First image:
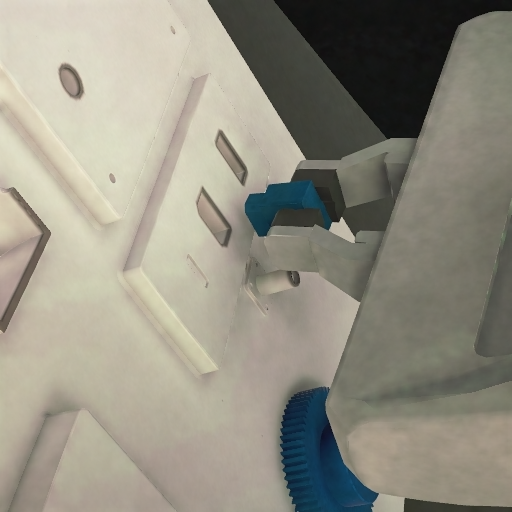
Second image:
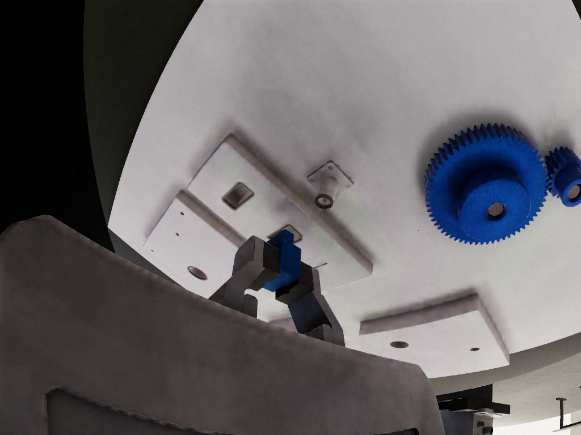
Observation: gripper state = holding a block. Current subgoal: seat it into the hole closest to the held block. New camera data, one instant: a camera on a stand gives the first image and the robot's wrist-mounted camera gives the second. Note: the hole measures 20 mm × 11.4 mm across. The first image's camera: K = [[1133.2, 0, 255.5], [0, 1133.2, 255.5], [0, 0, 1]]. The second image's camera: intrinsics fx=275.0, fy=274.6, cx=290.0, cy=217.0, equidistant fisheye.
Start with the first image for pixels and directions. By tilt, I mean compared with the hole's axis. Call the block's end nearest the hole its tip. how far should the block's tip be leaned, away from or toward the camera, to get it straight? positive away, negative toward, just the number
-6°
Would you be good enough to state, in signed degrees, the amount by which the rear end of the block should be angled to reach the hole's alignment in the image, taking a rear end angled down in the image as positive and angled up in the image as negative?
-11°
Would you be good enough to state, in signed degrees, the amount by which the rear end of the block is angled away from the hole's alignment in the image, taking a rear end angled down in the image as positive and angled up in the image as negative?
+11°
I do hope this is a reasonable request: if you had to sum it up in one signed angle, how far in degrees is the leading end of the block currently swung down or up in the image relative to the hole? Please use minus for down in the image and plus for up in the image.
+11°
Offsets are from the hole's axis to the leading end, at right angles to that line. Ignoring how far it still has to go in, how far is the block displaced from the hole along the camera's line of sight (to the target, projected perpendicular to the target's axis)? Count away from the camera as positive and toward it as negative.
+11.0 mm
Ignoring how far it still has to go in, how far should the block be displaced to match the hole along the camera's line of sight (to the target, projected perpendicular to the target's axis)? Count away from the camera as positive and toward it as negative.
-11.0 mm
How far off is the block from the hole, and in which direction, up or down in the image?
4.2 mm down
